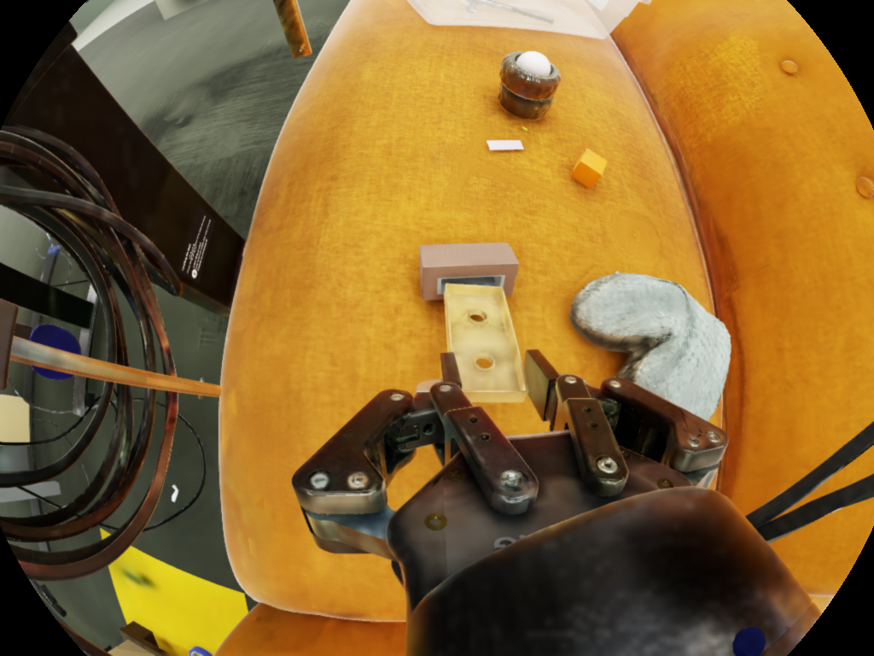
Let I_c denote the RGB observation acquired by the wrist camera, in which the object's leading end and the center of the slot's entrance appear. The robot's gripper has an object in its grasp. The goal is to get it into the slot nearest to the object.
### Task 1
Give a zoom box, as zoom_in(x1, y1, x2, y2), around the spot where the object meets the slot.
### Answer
zoom_in(370, 240, 590, 460)
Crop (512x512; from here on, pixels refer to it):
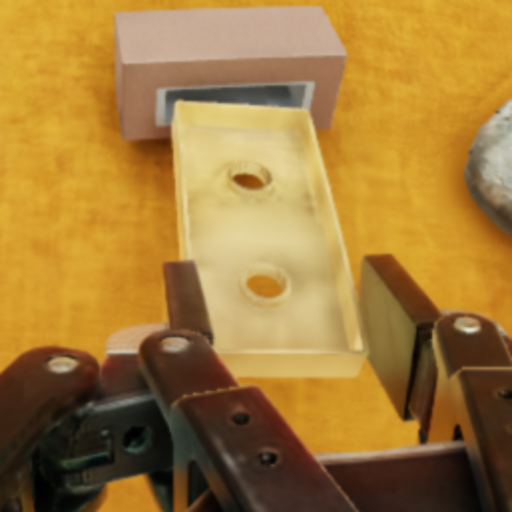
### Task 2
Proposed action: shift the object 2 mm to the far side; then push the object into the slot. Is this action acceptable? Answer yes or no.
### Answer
No. Tilt the object's tail end 5.4° right and 3.2° to the far side, pivoting on its leading end. Turn it 3.3° counterclockwise, as seen from its tail end. Then make that move, and slide it straight in.
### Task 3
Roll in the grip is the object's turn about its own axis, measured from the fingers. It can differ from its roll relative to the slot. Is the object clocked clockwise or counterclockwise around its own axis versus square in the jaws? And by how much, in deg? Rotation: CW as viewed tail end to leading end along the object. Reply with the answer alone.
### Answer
4.4° clockwise
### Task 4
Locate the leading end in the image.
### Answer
(240, 116)
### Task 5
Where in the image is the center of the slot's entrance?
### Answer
(235, 103)
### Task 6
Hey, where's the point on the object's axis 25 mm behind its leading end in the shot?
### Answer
(249, 173)
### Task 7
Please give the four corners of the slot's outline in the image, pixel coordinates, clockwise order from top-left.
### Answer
(165, 90), (306, 83), (300, 116), (164, 123)
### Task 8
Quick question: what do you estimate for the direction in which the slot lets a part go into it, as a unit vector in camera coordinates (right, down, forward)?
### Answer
[-0.12, -0.71, 0.69]
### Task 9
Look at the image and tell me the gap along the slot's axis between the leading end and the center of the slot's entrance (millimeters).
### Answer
8
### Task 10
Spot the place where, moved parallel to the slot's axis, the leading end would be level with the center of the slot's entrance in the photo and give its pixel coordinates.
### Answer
(234, 99)
